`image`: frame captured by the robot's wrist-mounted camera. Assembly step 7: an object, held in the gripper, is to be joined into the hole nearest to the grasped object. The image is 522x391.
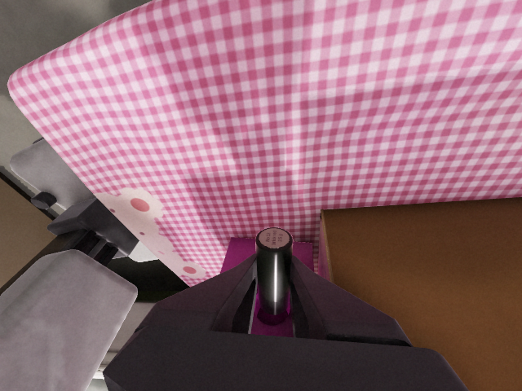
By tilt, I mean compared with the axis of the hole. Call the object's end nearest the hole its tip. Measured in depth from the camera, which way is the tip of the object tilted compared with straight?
Toward the camera

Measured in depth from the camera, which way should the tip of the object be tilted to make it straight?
Away from the camera

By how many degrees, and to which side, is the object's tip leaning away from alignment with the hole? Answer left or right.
2 degrees, left

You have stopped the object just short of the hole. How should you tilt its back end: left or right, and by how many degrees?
Left, 2°

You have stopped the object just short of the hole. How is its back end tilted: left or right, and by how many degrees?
Right, 2°

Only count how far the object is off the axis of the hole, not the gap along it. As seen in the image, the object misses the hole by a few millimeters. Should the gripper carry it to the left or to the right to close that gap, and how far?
To the left, 1.6 mm

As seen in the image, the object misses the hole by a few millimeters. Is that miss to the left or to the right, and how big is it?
To the right, 1.6 mm

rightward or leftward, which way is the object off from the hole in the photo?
rightward
